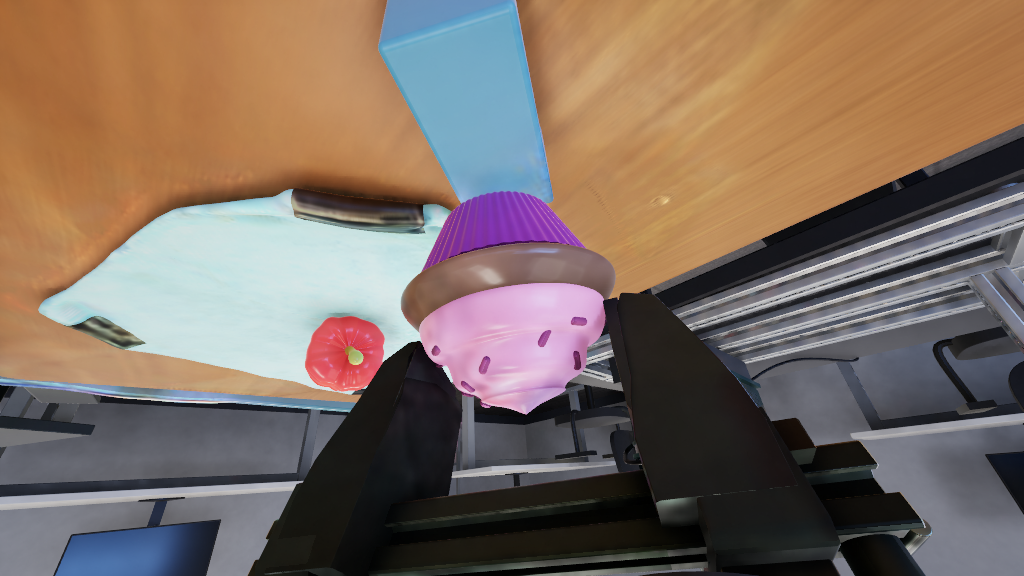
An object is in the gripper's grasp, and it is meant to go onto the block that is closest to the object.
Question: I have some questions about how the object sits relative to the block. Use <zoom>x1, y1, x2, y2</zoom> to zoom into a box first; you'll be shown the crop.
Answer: <zoom>210, 0, 760, 550</zoom>
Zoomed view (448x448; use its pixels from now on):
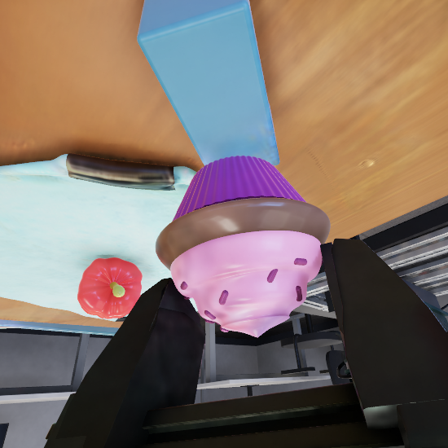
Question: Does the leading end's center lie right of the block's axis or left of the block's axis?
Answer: right
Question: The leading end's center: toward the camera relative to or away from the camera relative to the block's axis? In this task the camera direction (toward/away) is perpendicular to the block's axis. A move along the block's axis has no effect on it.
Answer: away
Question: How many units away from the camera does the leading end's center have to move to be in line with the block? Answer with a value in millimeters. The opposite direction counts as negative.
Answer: -12.7
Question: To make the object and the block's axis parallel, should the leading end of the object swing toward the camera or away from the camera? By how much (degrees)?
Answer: away, 6 degrees
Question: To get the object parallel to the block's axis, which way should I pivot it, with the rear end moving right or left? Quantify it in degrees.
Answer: left, 4 degrees
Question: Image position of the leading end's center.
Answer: (234, 180)
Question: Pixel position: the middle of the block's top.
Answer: (224, 117)
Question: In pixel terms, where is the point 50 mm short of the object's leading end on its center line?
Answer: (256, 329)
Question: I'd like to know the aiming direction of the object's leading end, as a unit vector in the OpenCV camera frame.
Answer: [-0.14, -0.91, 0.38]
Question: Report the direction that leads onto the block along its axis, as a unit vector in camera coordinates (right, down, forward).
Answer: [-0.08, -0.87, 0.48]
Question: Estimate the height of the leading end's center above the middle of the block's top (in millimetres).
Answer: 17.0 mm
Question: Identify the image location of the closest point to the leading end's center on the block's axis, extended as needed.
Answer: (226, 154)
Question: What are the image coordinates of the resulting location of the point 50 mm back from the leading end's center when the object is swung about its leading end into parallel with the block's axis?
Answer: (245, 328)
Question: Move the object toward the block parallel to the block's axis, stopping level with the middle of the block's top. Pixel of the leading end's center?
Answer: (232, 145)
